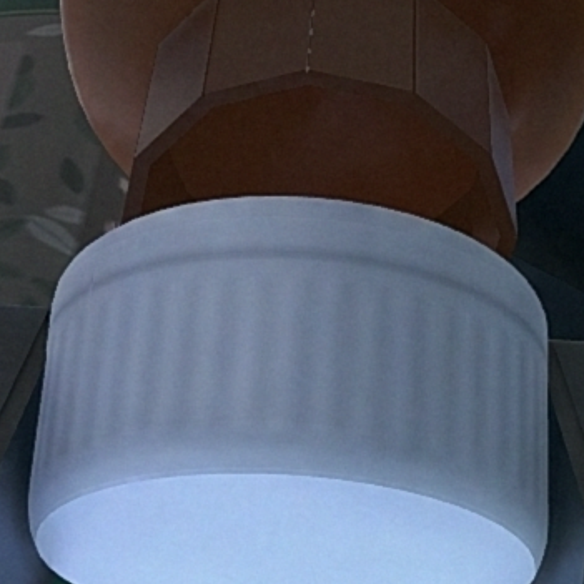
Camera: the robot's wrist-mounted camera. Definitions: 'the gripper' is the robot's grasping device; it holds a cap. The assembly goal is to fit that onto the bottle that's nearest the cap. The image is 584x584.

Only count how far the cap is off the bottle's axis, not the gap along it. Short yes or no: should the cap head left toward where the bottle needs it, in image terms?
No
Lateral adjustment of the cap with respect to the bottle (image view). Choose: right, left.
Right
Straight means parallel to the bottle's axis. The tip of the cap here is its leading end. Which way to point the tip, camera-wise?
Away from the camera.
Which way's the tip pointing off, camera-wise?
Toward the camera.
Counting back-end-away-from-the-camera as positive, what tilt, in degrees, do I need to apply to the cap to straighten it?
-24.3 degrees
